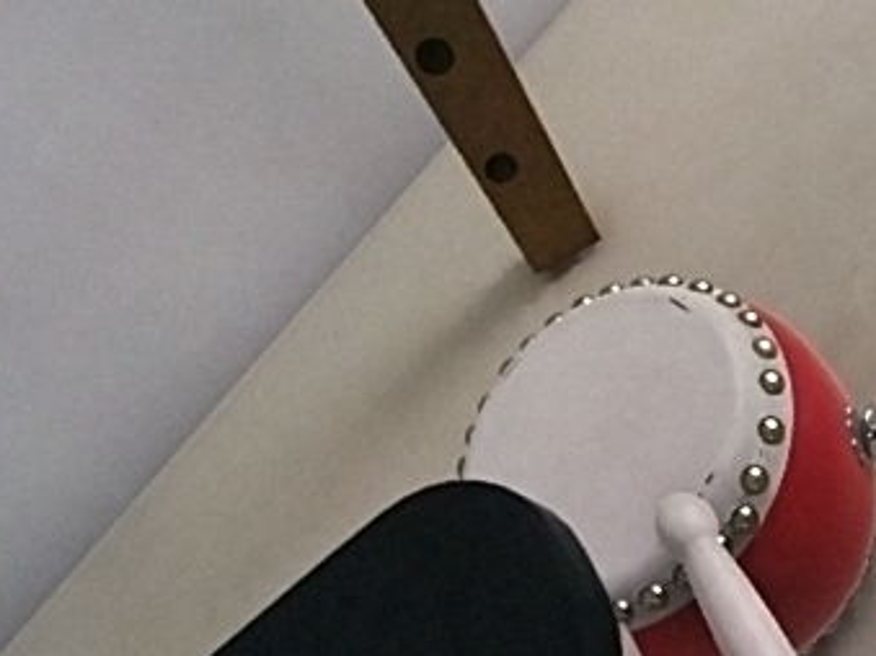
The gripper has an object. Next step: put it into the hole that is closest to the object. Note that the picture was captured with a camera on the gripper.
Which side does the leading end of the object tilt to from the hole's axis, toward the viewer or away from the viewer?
toward
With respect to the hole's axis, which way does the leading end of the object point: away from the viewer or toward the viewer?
toward
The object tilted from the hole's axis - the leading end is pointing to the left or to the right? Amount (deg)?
1.2° left
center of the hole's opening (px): x=435, y=56
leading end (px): x=670, y=498
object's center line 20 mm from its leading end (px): x=706, y=562
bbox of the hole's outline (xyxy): [415, 37, 454, 75]
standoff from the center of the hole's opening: 256.1 mm
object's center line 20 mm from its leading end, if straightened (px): x=703, y=560
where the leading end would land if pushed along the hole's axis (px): x=435, y=56
